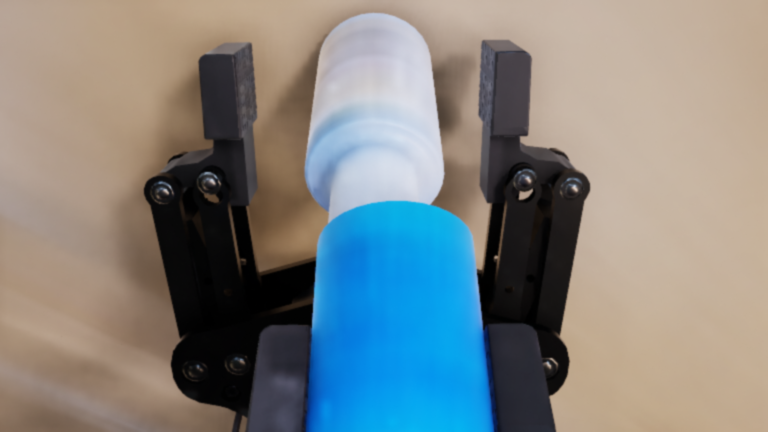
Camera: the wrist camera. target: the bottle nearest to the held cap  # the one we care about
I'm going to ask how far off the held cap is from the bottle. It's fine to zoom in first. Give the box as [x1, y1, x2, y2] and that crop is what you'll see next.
[230, 72, 590, 432]
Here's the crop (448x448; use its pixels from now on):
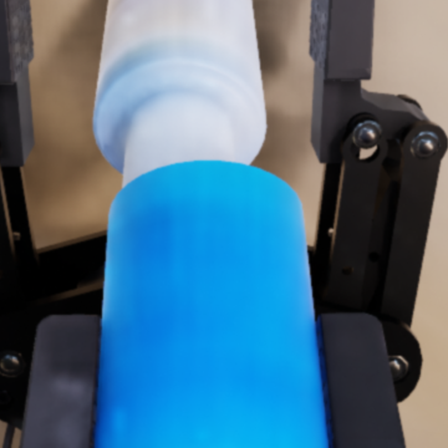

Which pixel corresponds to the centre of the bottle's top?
(179,206)

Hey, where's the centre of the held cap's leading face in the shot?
(205,220)

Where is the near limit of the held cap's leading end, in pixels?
(206,159)

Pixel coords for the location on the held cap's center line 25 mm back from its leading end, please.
(209,399)

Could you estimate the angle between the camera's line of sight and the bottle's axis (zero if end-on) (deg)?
44°

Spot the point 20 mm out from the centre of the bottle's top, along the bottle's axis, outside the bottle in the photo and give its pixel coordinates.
(179,324)

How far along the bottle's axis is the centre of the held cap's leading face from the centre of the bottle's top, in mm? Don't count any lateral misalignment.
2.9 mm

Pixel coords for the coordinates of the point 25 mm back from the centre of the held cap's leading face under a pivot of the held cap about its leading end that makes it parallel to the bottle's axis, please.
(210,380)

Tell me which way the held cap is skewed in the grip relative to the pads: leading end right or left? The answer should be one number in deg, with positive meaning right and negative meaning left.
0

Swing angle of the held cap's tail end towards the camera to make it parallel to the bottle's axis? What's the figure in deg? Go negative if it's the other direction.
10
